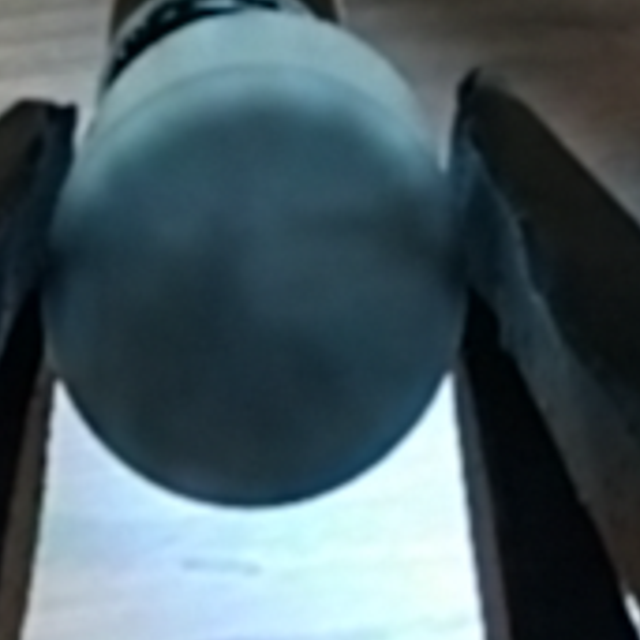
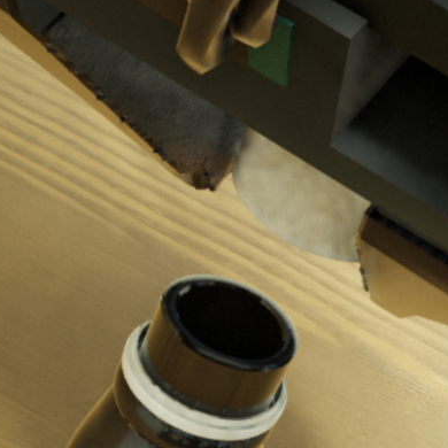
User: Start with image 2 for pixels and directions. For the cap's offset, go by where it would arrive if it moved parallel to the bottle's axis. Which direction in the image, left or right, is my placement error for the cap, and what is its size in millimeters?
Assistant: Right, 5.0 mm
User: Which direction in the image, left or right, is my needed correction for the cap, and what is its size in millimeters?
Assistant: Left, 5.0 mm
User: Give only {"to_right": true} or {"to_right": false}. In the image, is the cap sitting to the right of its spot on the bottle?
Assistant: {"to_right": true}
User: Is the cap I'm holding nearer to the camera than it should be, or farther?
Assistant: It's nearer than it should be.
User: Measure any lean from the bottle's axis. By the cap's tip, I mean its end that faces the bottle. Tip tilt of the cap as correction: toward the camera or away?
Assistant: As correction, the tip should be tilted 7° toward the camera.
